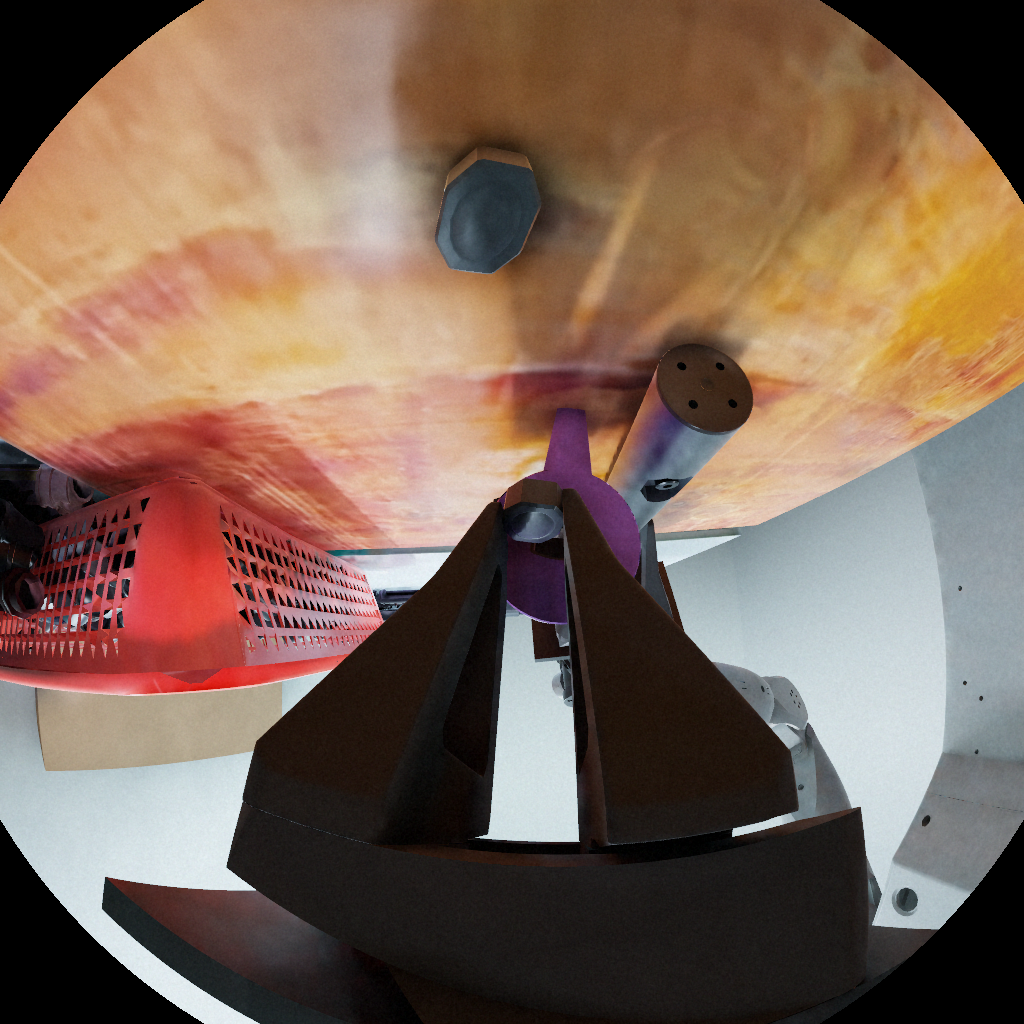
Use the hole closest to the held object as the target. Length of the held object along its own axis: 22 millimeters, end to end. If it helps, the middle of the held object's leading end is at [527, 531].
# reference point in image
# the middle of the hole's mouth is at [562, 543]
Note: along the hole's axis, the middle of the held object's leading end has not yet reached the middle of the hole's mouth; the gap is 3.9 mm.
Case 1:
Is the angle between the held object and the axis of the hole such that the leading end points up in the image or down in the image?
Down

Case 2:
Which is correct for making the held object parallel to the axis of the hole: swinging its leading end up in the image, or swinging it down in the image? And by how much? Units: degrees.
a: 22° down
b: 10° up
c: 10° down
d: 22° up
b

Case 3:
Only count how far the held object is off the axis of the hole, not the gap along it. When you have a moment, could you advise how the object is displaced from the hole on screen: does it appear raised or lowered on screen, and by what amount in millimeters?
Raised, 2.6 mm

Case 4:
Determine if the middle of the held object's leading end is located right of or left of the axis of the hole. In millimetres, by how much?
Left, 9.4 mm

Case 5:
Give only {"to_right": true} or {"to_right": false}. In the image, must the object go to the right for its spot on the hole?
{"to_right": true}

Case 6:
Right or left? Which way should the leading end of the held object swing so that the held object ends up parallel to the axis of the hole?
Right

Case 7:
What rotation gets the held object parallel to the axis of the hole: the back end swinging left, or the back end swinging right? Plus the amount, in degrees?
Left, 8°

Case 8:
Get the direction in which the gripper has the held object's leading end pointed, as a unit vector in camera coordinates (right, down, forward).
[-0.08, 0.42, 0.90]

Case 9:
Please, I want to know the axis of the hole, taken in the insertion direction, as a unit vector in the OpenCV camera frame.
[0.06, 0.26, 0.96]

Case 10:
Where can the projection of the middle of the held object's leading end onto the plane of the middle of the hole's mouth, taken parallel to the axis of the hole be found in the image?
[528, 534]
